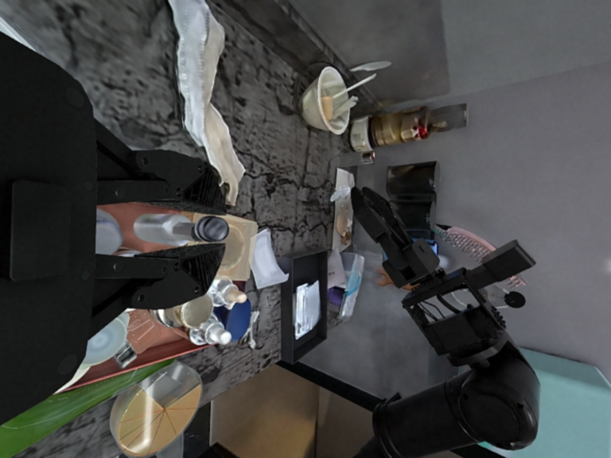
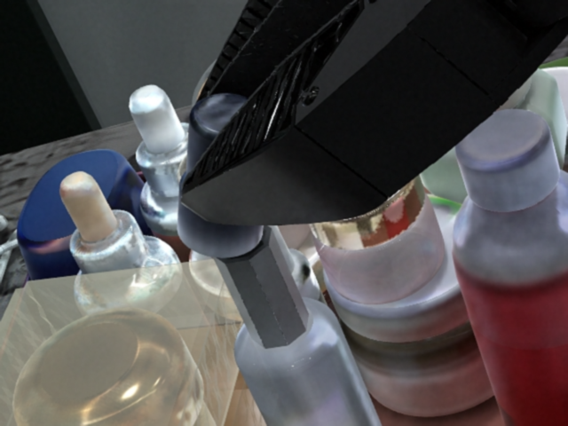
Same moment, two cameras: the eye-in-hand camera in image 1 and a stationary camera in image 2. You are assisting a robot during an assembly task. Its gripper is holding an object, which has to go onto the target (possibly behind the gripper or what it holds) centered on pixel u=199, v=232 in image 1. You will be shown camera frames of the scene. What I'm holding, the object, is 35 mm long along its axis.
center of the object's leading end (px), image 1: (208,228)
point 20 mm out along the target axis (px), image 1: (213,234)
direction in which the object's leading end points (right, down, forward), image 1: [-0.50, -0.02, 0.87]
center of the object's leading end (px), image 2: (219,229)
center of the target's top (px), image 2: (241,241)
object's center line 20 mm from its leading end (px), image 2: (224,165)
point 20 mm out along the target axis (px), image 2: (214,181)
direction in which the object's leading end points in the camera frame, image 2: [-0.09, 0.76, 0.64]
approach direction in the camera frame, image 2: [0.31, 0.74, 0.59]
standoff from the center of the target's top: 8 mm
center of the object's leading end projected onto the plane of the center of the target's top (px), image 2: (231,253)
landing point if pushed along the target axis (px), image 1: (202,228)

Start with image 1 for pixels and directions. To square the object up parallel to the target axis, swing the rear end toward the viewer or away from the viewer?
away

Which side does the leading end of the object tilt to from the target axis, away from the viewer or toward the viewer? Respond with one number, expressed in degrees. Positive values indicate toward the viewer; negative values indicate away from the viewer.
-23

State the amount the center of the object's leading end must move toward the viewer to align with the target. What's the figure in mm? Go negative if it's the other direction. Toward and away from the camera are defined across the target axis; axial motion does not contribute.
2
